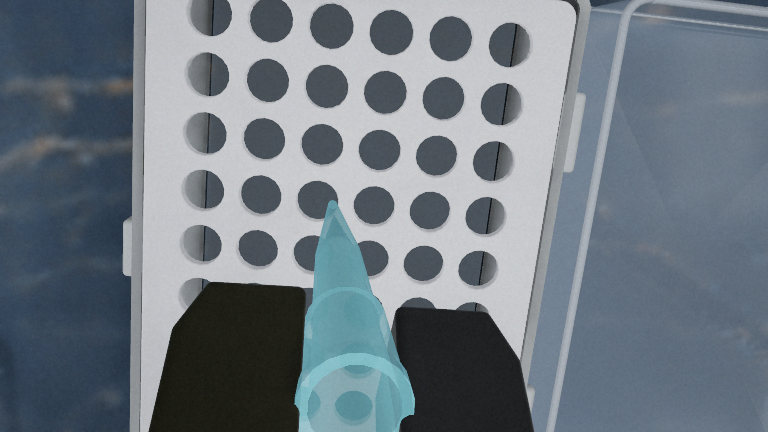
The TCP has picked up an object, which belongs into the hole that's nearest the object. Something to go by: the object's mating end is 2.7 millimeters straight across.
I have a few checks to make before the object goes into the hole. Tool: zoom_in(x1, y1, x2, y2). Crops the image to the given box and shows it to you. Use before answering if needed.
zoom_in(260, 120, 400, 260)
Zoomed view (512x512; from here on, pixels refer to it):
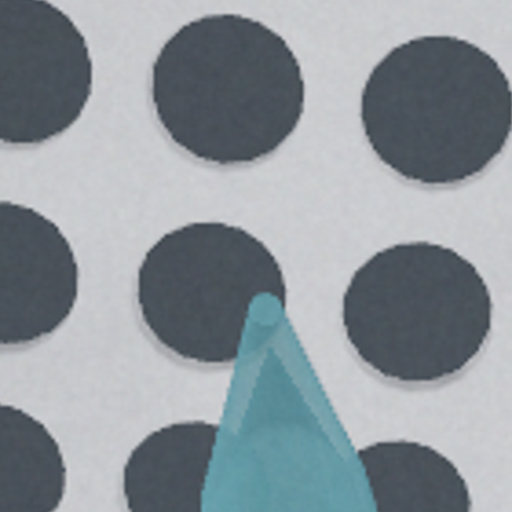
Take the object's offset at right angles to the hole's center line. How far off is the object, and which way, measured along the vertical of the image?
0.9 mm toward the top
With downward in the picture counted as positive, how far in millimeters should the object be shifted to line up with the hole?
+0.9 mm
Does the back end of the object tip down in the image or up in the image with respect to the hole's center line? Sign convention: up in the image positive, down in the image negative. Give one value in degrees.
0.3
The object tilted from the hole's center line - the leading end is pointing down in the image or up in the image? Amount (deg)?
0.3° down
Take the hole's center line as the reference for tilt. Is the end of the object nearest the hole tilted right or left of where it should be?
left
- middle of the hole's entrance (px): [209, 298]
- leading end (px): [265, 309]
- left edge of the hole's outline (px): [132, 298]
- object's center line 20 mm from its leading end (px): [278, 420]
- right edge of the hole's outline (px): [286, 297]
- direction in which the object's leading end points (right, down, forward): [-0.10, -0.24, 0.97]
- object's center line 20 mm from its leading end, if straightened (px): [238, 423]
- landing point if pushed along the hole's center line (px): [272, 281]
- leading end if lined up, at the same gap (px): [199, 327]
